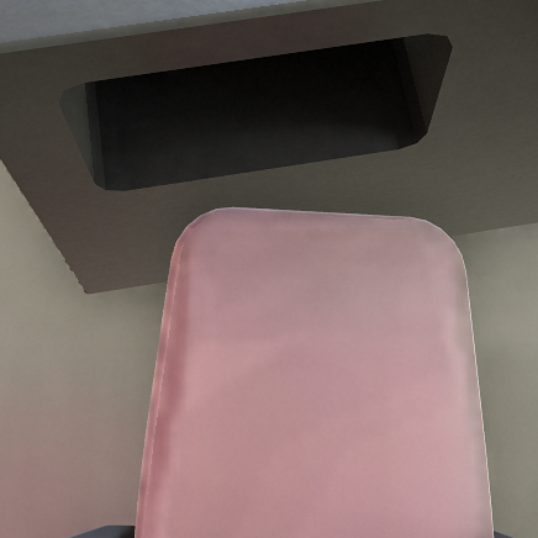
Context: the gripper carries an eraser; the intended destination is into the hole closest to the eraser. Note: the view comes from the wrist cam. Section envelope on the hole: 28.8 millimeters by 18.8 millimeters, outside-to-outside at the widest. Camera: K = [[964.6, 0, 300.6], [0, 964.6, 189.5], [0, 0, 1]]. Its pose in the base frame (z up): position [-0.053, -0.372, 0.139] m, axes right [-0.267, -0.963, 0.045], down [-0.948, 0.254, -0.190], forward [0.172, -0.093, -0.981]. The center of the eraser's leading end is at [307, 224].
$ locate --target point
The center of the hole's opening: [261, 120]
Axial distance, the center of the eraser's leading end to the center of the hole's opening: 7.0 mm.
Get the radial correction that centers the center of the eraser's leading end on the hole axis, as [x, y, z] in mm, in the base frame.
[1.6, 2.4, 5.9]

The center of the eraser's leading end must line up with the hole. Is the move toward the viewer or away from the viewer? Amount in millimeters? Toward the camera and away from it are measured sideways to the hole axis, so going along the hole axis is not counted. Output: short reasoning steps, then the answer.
Leading end at [307, 224], hole at [261, 120]
Gap along the axis ≈ 7.0 mm
Pushed straight in, it lands at [293, 148]
Its miss has a component of 33.9 px away from the viewer
Scale that way ≈ 5.45 px/mm
Offset = 33.9 / 5.45 = 6.2 mm
Final answer: Toward, 6.2 mm

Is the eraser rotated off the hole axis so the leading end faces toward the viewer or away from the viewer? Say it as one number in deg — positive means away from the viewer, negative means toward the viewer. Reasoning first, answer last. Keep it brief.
If it were straight, the eraser would be seen about 69° from end-on
It's seen about 79° from end-on
Its tail end leans 79 - 69 = 10° away from the viewer, so its leading end points toward the viewer
Final answer: -10

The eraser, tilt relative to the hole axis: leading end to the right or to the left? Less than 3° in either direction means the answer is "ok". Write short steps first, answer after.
Leading end at [307, 224]
20 mm back along its center line: [305, 478]
If it were straight, that would be at [354, 472]
The difference has a component of 49.2 px to the left
At about 13.23 px/mm, that's 49.2 / 13.23 = 3.7 mm
Its tail end leans asin(3.7 / 20) = 11° that way, so its leading end points to the right
Final answer: Right

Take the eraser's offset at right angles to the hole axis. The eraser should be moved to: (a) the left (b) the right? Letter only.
a

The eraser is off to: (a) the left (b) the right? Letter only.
b

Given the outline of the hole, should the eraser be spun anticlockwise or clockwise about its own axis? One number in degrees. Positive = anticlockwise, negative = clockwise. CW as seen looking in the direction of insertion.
7

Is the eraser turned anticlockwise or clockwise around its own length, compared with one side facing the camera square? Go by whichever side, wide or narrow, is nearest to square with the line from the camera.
Clockwise

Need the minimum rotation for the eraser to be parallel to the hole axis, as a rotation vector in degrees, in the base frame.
[3, 10, 10]
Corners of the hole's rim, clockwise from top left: [50, 87], [457, 29], [423, 145], [99, 194]
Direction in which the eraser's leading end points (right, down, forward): [0.01, -0.98, 0.22]
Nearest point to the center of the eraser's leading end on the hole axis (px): [275, 200]
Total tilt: 15°
